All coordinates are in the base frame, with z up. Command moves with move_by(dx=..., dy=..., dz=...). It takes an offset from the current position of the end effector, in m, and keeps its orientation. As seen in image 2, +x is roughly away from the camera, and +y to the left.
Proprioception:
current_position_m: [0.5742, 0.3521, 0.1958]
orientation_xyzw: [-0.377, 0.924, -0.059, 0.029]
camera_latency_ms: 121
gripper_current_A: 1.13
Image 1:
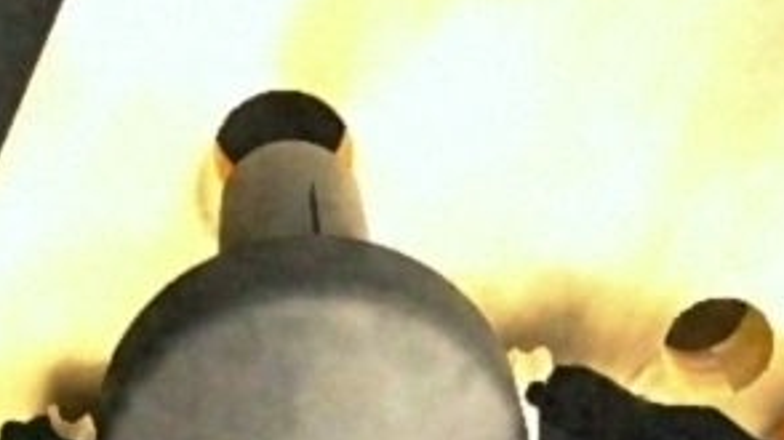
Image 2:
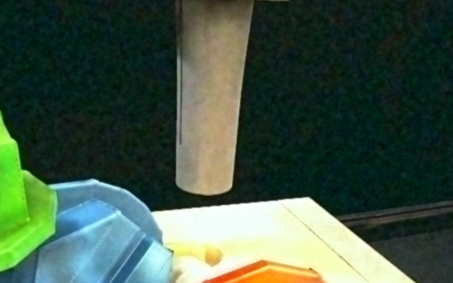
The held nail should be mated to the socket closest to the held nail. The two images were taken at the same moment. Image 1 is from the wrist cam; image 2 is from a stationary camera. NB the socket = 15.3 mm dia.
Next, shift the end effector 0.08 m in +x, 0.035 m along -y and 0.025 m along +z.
move_by(dx=0.0800, dy=-0.0350, dz=0.0250)
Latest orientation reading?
[-0.377, 0.924, -0.059, 0.029]
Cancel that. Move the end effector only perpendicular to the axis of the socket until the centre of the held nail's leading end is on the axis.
move_by(dx=-0.0015, dy=0.0018, dz=0.0000)
